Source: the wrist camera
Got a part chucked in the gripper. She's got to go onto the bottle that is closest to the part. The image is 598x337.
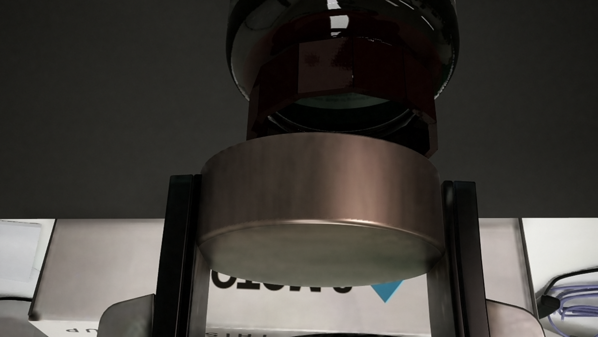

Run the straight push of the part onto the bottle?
Not yet. Tilt the part's rear end 6° toward the camera, pivoting on its leading end. Shift the part 5.7 mm right and 6.8 mm away from the camera. Then slide it straight on.
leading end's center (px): [318, 184]
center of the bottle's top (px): [342, 146]
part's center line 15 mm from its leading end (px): [318, 248]
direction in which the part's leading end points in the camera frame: [0.02, -0.92, 0.39]
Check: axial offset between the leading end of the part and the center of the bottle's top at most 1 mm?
no
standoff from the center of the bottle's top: 14.6 mm
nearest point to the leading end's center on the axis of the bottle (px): [343, 198]
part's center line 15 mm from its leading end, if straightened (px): [318, 245]
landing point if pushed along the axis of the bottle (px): [319, 131]
